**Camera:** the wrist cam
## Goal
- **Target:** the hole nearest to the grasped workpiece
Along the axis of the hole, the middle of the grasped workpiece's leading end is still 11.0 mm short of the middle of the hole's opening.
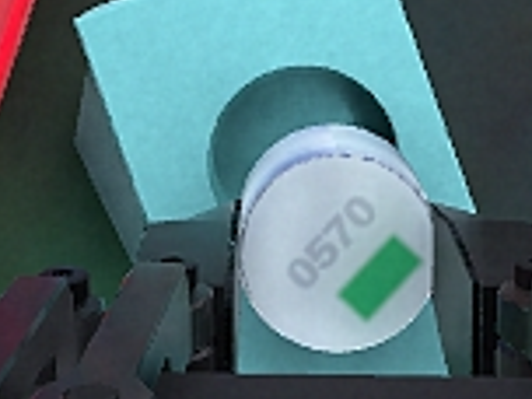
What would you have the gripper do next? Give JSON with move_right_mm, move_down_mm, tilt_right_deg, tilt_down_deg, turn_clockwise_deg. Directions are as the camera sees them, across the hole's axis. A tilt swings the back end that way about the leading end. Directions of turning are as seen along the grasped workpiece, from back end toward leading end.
{"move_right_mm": -4.9, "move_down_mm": -7.4, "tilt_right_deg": -1, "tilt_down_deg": -1, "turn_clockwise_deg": 0}
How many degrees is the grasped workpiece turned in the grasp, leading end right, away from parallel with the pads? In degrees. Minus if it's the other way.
0.5
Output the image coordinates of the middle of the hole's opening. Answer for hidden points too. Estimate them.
[303, 161]
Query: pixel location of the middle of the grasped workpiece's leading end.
[332, 217]
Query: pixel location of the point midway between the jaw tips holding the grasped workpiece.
[331, 219]
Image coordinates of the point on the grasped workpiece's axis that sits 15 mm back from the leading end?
[335, 241]
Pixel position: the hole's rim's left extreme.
[206, 161]
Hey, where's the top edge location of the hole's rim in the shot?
[303, 65]
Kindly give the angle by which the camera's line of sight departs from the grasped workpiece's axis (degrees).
14.3
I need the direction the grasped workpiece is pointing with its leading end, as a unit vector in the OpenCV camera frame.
[0.00, -0.02, 1.00]
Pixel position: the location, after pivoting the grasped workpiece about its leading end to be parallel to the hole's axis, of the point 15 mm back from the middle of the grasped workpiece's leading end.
[334, 240]
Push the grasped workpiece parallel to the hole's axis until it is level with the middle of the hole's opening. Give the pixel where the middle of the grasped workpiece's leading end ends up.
[331, 202]
